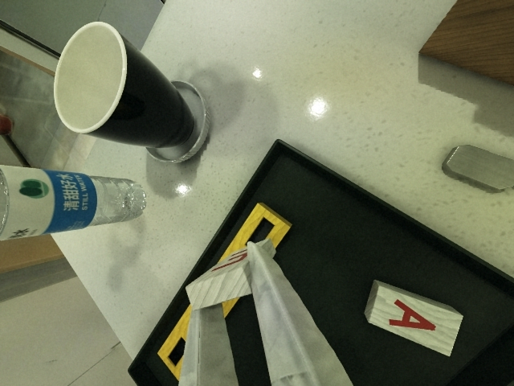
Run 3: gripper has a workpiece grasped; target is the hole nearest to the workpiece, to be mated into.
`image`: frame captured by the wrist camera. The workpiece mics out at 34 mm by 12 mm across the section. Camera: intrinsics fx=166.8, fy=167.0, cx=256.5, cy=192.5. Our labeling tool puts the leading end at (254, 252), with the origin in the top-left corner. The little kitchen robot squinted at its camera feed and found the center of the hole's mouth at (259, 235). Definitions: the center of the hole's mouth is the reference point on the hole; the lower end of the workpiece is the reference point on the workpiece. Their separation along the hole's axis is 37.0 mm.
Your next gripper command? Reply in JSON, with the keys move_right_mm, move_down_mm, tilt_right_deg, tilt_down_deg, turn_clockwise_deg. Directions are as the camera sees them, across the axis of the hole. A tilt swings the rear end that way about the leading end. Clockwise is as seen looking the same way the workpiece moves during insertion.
{"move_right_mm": -7.1, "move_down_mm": -4.2, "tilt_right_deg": 0, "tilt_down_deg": 0, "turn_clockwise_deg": -31}
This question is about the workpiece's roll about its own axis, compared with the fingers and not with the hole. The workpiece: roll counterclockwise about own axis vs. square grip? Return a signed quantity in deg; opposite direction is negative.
-13.5
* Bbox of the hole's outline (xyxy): [244, 216, 275, 254]
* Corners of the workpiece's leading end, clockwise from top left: (233, 251), (270, 237), (276, 252), (238, 266)
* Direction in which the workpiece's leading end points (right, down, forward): [0.30, 0.02, 0.95]
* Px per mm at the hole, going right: 1.0
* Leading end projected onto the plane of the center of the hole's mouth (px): (266, 240)
